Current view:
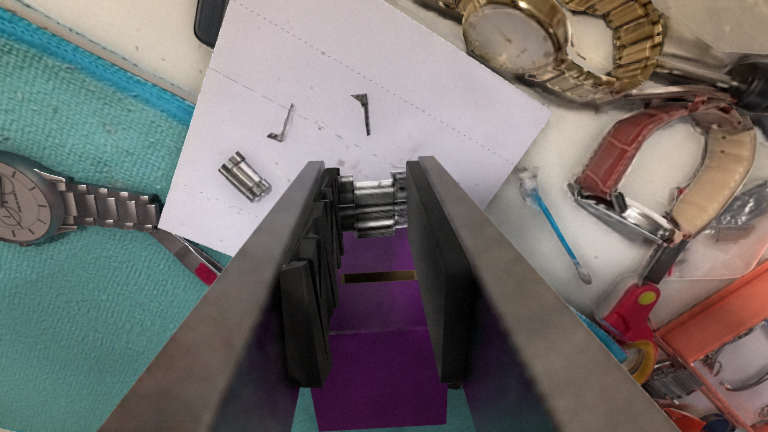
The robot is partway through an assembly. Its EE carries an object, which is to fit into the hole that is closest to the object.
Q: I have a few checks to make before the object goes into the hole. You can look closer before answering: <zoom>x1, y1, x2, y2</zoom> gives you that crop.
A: <zoom>290, 160, 450, 320</zoom>
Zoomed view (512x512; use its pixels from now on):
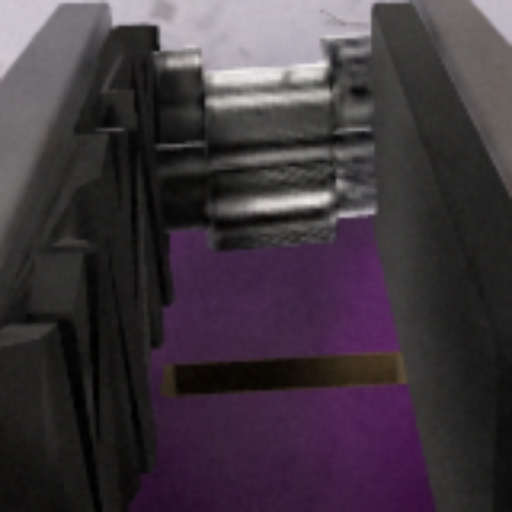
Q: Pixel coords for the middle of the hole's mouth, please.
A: (286, 373)
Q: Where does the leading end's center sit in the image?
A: (273, 245)
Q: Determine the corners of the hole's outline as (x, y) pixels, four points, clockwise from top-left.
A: (173, 365), (397, 352), (403, 382), (169, 395)
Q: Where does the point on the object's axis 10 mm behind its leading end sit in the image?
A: (268, 117)
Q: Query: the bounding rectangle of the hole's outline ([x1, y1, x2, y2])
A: [169, 352, 403, 395]
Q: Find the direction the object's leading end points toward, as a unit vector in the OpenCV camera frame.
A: [0.03, 0.98, 0.22]
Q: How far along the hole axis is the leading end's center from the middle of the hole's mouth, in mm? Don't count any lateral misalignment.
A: 12 mm
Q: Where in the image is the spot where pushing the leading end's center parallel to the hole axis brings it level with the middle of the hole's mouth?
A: (282, 375)
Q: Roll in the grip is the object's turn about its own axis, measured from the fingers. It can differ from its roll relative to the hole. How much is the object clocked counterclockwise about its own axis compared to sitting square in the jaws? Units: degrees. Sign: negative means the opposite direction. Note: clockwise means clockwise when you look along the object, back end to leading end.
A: 15
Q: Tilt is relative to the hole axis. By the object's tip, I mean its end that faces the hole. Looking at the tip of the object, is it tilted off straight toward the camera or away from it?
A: Toward
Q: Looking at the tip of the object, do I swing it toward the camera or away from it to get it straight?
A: Away
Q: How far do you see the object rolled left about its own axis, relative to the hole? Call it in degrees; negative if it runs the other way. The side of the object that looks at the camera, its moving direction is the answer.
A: -16
